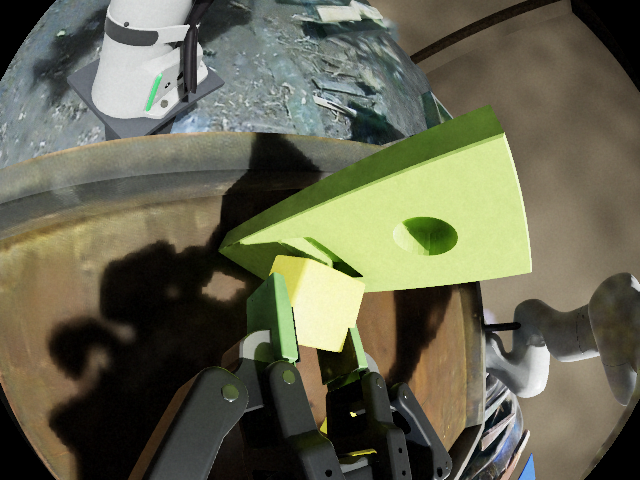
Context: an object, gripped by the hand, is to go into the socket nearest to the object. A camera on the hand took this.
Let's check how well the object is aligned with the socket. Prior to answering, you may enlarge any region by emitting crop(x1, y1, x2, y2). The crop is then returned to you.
crop(240, 190, 410, 360)
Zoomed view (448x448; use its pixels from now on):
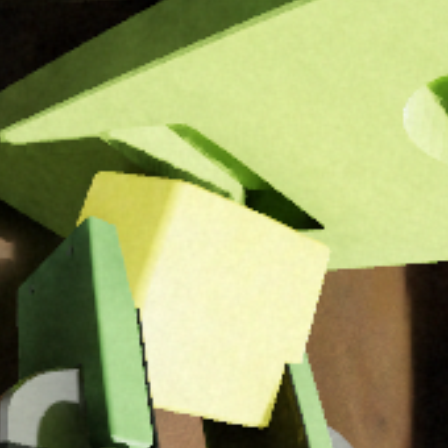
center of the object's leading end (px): [216, 208]
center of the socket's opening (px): [212, 183]
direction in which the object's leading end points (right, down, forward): [0.27, -0.92, 0.30]
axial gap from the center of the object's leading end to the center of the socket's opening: 5.2 mm
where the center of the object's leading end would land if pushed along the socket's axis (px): [225, 182]
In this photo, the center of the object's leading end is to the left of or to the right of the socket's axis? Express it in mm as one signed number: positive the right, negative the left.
2.0
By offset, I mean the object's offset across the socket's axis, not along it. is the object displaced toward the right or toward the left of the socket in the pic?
toward the right
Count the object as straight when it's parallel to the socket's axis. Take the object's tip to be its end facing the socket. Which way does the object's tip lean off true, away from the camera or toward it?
Toward
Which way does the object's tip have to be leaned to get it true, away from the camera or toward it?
Away
